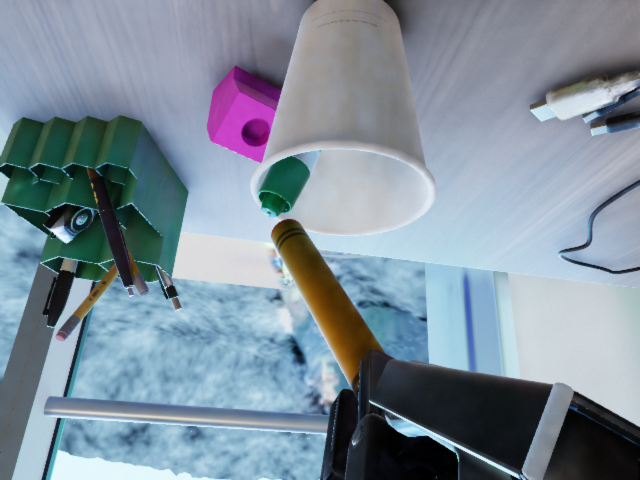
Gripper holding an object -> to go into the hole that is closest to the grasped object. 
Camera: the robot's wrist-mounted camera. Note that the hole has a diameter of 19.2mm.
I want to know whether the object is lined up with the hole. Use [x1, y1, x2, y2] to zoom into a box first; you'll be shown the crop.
[120, 60, 420, 360]
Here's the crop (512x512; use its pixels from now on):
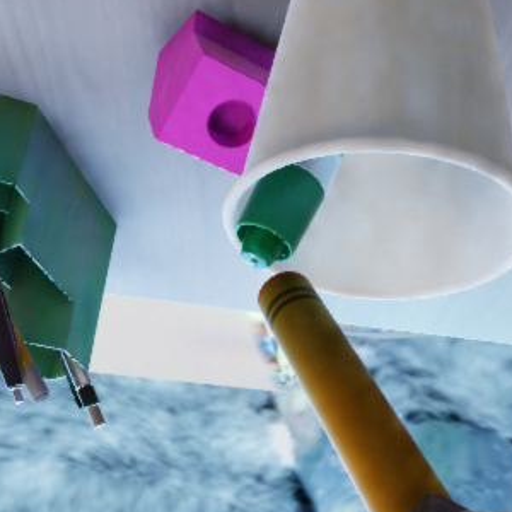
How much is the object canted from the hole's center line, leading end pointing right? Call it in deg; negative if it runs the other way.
-5
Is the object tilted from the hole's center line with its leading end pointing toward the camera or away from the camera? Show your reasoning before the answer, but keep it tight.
If it were straight, the object would be seen about 40° from end-on
It's seen about 38° from end-on
Its rear end leans 40 - 38 = 2° toward the camera, so its leading end points away from the camera
Final answer: away
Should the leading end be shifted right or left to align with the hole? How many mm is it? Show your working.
Leading end at (284, 294), hole at (232, 124)
Gap along the axis ≈ 101.8 mm
Pushed straight in, it lands at (215, 132)
Its miss has a component of 19.1 px left
Scale that way ≈ 2.71 px/mm
Offset = 19.1 / 2.71 = 7.0 mm
Final answer: right, 7.0 mm
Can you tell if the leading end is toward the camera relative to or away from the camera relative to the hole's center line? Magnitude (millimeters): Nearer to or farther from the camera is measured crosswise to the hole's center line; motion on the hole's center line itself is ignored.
away, 0.1 mm
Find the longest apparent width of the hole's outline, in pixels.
52 px
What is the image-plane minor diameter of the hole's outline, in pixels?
47 px
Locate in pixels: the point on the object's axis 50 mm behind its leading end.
(351, 407)
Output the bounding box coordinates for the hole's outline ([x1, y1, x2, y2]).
[207, 99, 258, 147]
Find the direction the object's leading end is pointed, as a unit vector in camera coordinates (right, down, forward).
[-0.37, -0.54, 0.76]
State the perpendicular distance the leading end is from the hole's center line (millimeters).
7.0 mm
